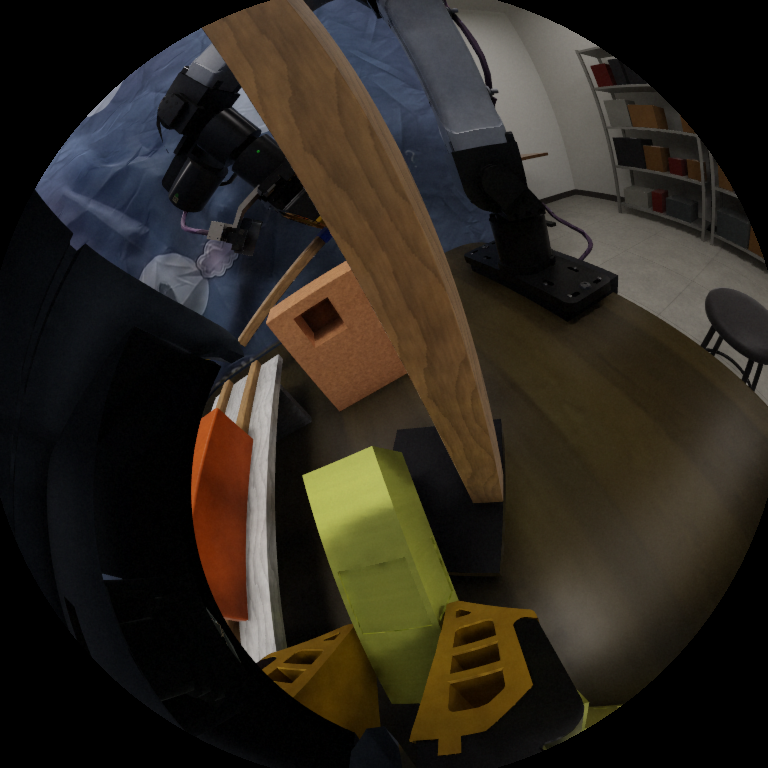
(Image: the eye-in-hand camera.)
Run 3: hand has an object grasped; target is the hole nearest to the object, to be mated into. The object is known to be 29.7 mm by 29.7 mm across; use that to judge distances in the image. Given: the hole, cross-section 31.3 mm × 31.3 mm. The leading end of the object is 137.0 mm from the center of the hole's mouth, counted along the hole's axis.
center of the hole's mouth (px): (320, 323)
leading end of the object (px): (355, 463)
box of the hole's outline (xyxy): [293, 297, 347, 348]
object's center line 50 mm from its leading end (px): (398, 585)
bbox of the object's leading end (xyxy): [302, 445, 401, 476]
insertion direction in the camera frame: [-0.26, -0.57, 0.78]
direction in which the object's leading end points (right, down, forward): [-0.33, -0.84, 0.42]
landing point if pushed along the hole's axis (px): (325, 323)
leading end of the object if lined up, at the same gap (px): (346, 464)
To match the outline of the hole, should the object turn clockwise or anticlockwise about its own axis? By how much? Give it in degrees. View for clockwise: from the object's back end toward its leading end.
clockwise, 5.4°
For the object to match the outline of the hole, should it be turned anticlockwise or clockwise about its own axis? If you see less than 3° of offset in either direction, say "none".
clockwise
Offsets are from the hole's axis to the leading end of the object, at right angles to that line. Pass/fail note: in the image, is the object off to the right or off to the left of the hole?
Off to the right
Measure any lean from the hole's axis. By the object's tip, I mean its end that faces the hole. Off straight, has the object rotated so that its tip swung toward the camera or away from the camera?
Toward the camera
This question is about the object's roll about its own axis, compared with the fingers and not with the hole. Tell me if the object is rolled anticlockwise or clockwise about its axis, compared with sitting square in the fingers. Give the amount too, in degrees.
anticlockwise, 6.4°
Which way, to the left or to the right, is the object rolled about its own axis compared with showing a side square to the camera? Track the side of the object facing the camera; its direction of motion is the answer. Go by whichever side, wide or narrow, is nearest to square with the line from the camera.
left
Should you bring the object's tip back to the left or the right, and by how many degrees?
The right, 4.5°
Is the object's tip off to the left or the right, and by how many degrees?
The left, 4.5°
